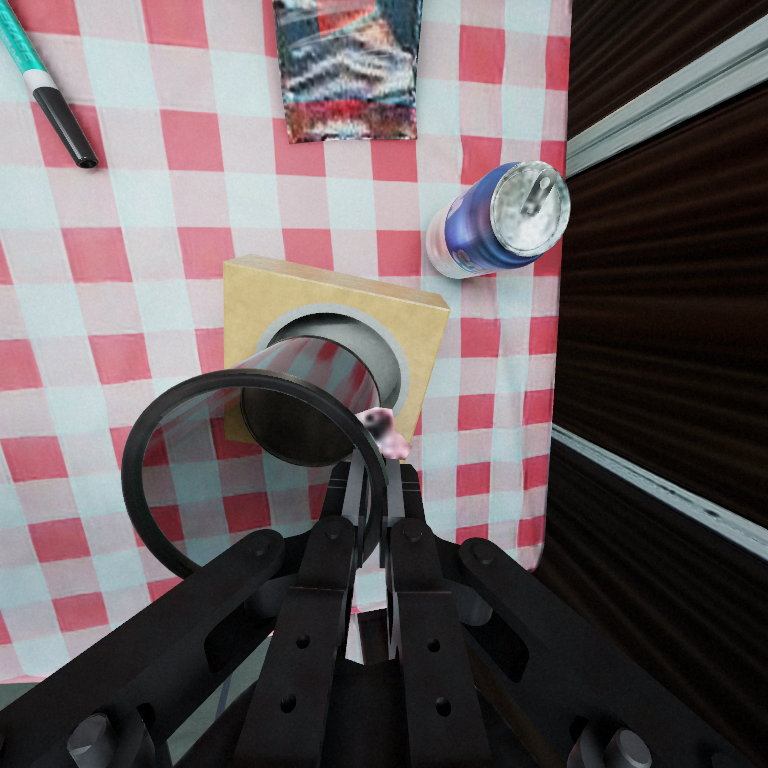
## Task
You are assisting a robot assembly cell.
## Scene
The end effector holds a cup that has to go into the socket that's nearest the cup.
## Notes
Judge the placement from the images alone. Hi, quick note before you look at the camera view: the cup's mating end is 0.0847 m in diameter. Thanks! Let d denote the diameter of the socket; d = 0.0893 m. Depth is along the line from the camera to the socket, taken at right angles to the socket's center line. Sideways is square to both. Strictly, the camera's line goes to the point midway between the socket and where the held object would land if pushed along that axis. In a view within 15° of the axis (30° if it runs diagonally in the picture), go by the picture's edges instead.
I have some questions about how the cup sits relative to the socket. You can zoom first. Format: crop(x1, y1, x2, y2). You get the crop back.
crop(170, 270, 580, 680)
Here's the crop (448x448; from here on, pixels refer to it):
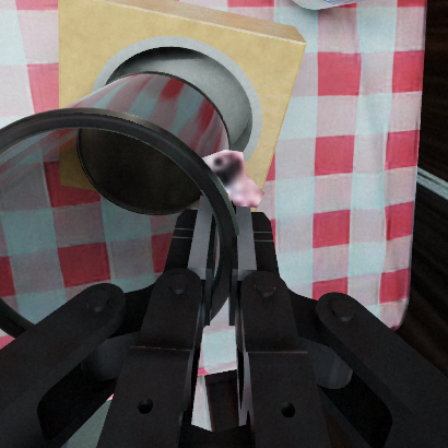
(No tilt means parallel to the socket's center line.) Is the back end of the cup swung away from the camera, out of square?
No
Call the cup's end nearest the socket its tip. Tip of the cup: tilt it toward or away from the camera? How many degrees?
Toward, 10°
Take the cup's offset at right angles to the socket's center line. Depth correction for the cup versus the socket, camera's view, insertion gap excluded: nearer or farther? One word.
nearer
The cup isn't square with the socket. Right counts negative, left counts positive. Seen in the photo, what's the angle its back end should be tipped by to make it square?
-4°
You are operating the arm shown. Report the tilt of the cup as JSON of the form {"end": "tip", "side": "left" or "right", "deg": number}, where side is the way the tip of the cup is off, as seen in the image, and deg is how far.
{"end": "tip", "side": "right", "deg": 4}
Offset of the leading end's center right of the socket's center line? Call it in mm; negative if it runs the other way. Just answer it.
-6.9
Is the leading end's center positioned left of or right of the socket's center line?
left
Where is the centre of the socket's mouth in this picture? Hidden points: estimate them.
(176,121)
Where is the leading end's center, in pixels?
(154,146)
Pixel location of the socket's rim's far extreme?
(155,179)
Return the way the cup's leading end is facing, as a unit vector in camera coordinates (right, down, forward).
[0.00, -0.28, 0.96]
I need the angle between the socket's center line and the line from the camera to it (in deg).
28°
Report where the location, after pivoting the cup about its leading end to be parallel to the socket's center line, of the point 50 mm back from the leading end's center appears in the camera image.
(132,203)
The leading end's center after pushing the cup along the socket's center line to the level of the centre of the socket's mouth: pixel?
(159,133)
